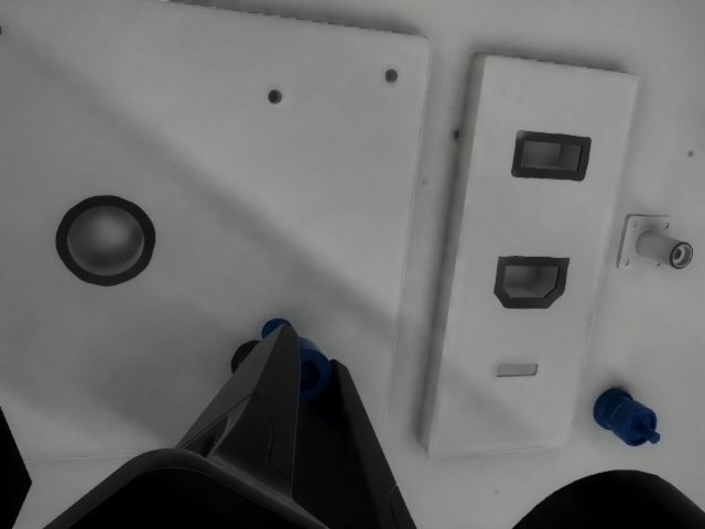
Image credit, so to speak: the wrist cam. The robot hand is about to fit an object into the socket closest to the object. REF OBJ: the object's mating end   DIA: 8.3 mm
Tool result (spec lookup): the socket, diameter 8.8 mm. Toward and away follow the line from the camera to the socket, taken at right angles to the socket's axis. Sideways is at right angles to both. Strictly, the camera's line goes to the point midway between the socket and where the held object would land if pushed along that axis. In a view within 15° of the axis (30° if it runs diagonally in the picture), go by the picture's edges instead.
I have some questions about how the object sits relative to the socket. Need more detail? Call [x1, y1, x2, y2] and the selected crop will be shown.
[210, 260, 370, 420]
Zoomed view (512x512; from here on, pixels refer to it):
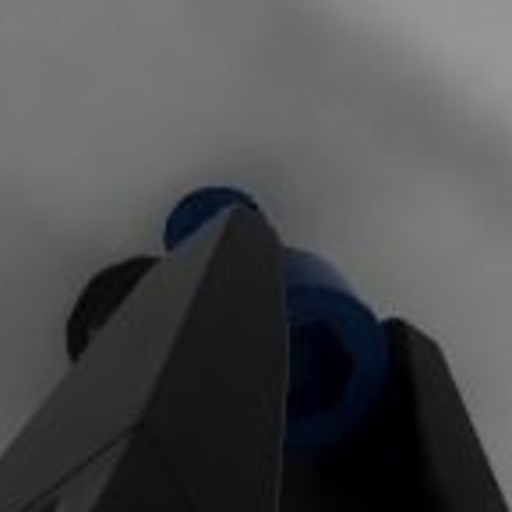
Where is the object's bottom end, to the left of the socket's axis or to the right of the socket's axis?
Right
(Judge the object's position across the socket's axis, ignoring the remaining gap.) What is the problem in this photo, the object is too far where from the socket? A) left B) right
B
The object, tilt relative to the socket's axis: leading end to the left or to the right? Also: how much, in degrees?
Left, 0.3 degrees
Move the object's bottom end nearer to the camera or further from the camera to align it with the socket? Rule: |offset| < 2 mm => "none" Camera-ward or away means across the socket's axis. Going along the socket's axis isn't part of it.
Further
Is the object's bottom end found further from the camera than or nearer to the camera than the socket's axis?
Nearer
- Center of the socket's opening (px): (142, 329)
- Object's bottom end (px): (213, 231)
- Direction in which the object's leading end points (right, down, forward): [-0.32, -0.26, 0.91]
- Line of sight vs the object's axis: 24.6 degrees
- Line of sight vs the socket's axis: 25.7 degrees
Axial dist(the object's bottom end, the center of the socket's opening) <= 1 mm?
Yes
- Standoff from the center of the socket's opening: 0 mm
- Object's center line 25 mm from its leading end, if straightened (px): (290, 352)
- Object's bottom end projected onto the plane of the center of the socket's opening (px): (212, 228)
